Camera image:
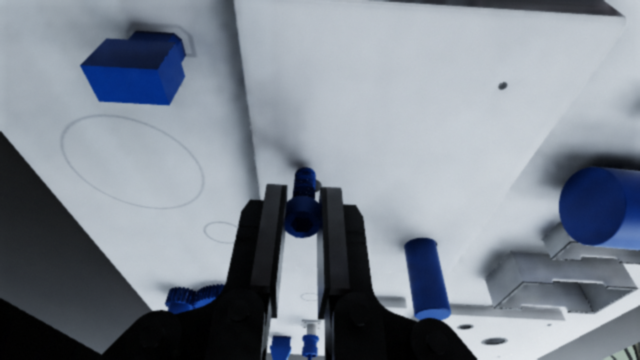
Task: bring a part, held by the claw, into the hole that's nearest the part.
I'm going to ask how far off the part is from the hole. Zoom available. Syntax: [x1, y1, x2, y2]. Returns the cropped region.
[220, 100, 360, 240]
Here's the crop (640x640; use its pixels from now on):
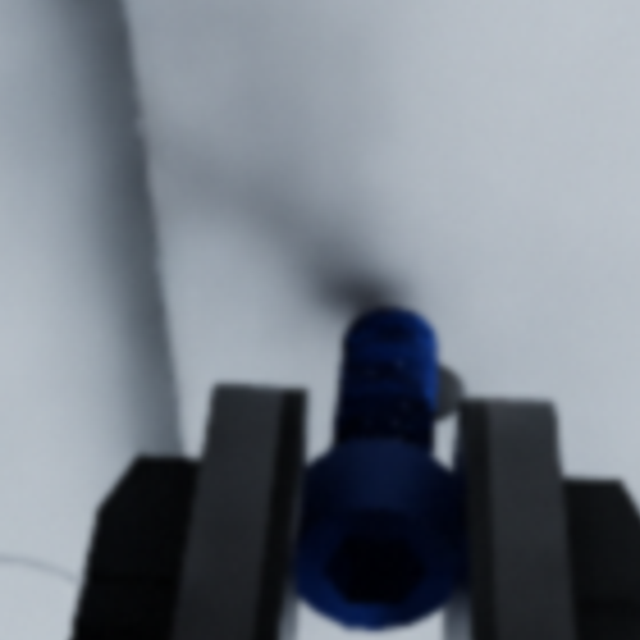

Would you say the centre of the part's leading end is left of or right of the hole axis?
left

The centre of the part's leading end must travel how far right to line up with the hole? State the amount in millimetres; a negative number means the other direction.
2.6

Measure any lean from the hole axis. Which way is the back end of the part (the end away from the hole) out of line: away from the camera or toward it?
Toward it

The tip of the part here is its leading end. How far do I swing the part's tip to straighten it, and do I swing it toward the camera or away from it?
11°, toward the camera

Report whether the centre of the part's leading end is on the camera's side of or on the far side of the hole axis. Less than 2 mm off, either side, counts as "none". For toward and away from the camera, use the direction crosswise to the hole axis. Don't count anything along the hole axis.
camera's side

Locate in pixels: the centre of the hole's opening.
[415, 392]

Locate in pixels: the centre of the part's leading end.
[390, 343]

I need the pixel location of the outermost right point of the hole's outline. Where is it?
[464, 396]

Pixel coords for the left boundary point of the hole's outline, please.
[367, 389]

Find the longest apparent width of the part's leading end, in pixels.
96 px

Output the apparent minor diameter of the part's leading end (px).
76 px

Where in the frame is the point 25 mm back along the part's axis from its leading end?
[375, 544]

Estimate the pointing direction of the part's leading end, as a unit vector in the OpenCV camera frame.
[0.01, -0.61, 0.79]

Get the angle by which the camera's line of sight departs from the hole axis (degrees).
49°

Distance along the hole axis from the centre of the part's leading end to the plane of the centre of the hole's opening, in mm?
2.9 mm

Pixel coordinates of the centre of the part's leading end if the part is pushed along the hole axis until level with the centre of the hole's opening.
[392, 319]

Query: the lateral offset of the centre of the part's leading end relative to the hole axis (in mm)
10.0 mm
